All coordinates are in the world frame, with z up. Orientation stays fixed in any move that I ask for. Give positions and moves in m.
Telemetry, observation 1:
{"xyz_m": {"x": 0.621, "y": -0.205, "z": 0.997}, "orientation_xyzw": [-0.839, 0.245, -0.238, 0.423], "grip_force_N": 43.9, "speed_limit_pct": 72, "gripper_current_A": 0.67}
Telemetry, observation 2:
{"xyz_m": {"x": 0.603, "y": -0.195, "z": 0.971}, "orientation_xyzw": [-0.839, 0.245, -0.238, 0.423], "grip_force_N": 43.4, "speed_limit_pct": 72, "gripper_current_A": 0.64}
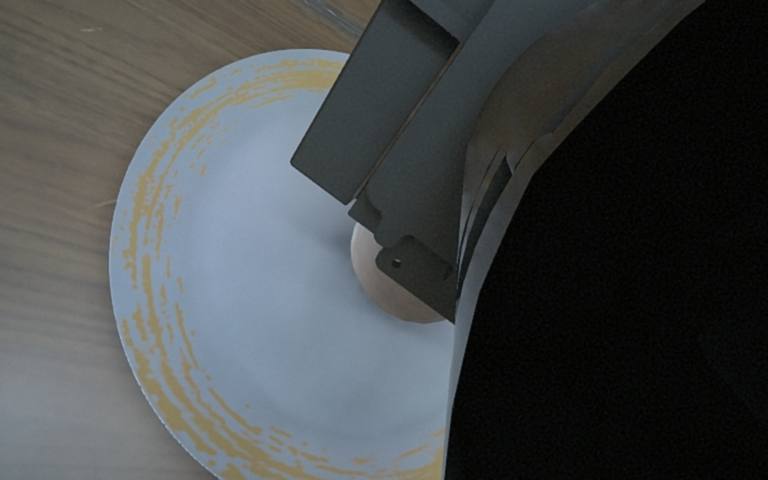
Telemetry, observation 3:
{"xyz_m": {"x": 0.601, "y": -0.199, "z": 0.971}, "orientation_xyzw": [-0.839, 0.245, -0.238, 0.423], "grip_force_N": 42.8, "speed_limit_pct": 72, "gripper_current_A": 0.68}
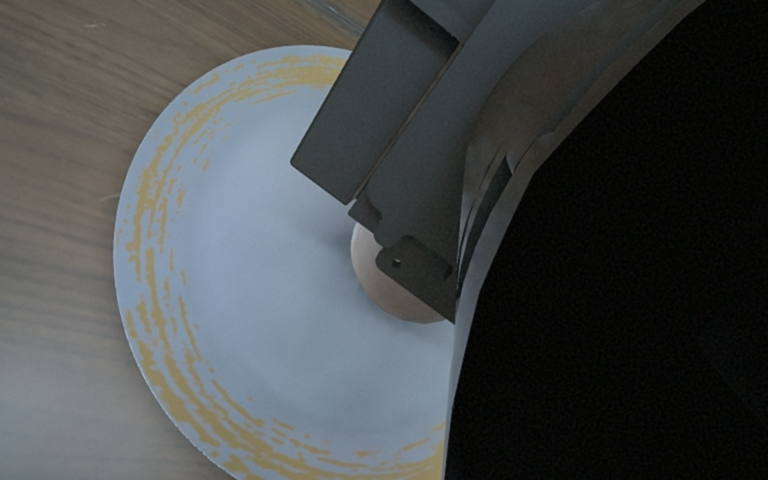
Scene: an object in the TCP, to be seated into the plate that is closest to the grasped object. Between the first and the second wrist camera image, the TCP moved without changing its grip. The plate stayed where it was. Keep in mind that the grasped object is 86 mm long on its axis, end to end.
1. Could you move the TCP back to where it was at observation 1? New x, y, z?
{"x": 0.621, "y": -0.205, "z": 0.997}
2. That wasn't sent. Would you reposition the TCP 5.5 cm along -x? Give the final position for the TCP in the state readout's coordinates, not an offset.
{"x": 0.546, "y": -0.199, "z": 0.971}
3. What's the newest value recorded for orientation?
[-0.839, 0.245, -0.238, 0.423]
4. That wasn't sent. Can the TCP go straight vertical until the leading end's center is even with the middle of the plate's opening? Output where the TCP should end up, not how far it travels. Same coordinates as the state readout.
{"x": 0.601, "y": -0.199, "z": 0.952}
